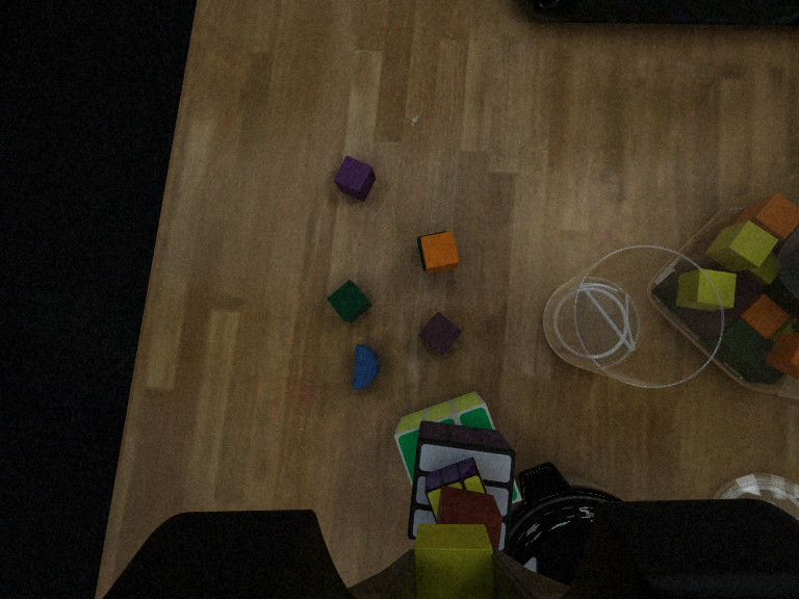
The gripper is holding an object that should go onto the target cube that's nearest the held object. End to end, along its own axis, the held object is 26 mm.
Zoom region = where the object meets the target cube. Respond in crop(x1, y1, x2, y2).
crop(380, 439, 540, 599)
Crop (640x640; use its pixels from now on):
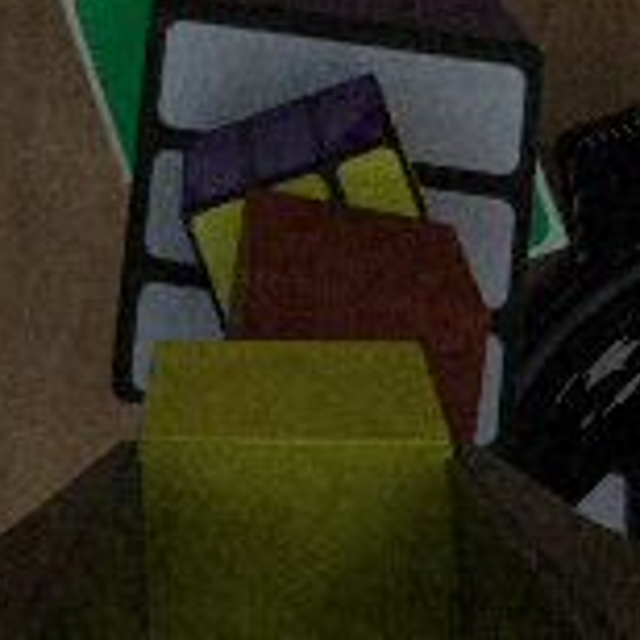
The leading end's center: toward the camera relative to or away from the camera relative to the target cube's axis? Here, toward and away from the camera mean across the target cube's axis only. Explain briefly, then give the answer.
Leading end at [292, 487], target cube at [353, 416]
Gap along the axis ≈ 17.9 mm
Pushed straight on, it lands at [284, 396]
Its miss has a component of 26.1 px toward the camera
Scale that way ≈ 10.07 px/mm
Offset = 26.1 / 10.07 = 2.6 mm
Answer: toward
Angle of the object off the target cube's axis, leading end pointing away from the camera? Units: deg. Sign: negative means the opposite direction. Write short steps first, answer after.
If it were straight, the object would be seen about 27° from end-on
It's seen about 20° from end-on
Its rear end leans 27 - 20 = 7° toward the camera, so its leading end points away from the camera
Answer: 7
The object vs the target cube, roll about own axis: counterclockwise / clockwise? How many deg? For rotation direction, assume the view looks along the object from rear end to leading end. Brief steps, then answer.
Across its leading end, its midline runs from [157, 486] to [429, 489]
Matched to the target cube, that would run from [159, 457] to [428, 518]
So it's rolled about 11° counterclockwise
Answer: counterclockwise, 11°
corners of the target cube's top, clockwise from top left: [249, 265], [493, 313], [461, 571], [214, 518]
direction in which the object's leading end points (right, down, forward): [0.10, 0.22, 0.97]
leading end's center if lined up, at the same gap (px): [370, 510]
